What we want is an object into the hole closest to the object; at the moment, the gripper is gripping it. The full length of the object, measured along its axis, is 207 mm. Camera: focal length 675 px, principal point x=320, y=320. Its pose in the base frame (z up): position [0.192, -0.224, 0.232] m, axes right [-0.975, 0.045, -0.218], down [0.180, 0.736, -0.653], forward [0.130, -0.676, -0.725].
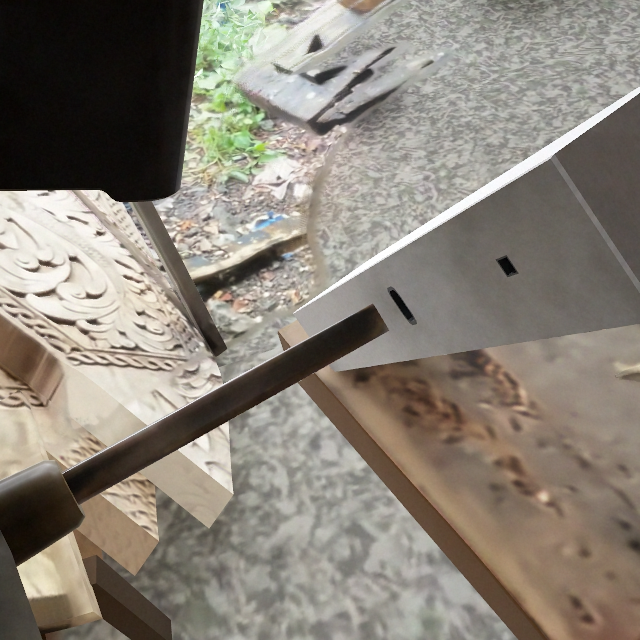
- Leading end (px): x=380, y=317
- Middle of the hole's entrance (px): x=401, y=305
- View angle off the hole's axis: 68°
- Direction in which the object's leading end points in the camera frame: [0.83, -0.44, 0.35]
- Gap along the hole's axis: 0.75 cm
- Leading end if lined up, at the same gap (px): x=381, y=320
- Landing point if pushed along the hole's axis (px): x=401, y=302
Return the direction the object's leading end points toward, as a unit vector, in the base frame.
[-0.84, -0.52, -0.15]
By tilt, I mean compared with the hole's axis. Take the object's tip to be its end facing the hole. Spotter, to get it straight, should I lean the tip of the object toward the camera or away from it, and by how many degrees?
Toward the camera, 6°
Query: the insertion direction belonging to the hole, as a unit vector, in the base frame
[-0.83, -0.56, 0.00]
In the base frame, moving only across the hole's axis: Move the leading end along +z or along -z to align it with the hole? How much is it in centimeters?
0.16 cm -z
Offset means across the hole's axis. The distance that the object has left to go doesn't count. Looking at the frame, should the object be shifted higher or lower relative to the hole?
Lower
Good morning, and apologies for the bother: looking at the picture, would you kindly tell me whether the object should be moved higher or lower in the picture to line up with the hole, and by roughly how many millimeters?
Lower, by 1.0 mm
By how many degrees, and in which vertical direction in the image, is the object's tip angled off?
7° down
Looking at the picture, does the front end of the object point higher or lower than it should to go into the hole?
lower
